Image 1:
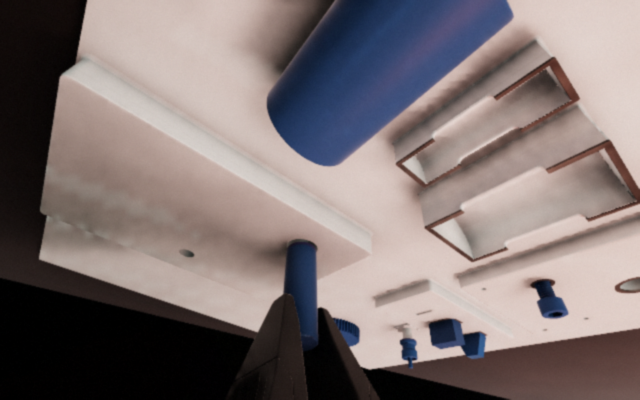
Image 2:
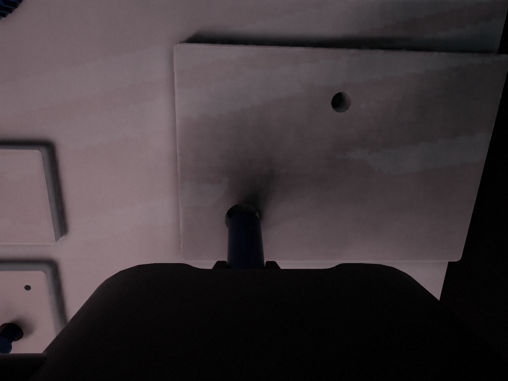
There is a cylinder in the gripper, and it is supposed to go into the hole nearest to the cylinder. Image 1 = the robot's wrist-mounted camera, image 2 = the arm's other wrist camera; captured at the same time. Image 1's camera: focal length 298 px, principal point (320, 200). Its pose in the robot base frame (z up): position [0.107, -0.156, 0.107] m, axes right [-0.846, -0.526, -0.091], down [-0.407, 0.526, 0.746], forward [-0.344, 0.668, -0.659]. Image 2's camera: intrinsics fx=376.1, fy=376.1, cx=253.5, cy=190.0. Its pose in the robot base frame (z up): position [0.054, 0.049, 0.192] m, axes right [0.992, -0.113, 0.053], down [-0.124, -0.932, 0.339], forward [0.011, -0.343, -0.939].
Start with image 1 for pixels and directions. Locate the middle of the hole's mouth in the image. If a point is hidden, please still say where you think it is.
(302, 247)
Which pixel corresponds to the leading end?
(301, 250)
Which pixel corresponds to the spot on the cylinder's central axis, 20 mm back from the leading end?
(300, 283)
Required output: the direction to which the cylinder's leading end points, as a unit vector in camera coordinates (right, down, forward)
[-0.03, -0.66, 0.75]
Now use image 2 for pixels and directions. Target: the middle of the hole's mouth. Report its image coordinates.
(242, 219)
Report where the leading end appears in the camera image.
(244, 224)
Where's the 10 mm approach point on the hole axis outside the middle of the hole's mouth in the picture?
(242, 228)
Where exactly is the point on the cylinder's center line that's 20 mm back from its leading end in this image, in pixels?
(245, 250)
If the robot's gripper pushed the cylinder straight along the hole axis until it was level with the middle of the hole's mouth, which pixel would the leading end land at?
(244, 222)
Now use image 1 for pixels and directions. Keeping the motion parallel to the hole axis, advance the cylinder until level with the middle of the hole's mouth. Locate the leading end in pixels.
(302, 246)
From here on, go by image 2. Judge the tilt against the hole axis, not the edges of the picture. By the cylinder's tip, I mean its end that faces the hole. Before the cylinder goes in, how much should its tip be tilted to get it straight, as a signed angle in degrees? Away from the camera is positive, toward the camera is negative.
+10°
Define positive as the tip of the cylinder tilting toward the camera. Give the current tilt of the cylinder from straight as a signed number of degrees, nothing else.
10
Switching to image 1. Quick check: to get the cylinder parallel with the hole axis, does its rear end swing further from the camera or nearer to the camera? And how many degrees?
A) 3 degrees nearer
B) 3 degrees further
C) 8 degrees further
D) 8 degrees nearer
C
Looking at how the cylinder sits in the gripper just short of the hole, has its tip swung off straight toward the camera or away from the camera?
Its tip has swung 8° away from the camera.
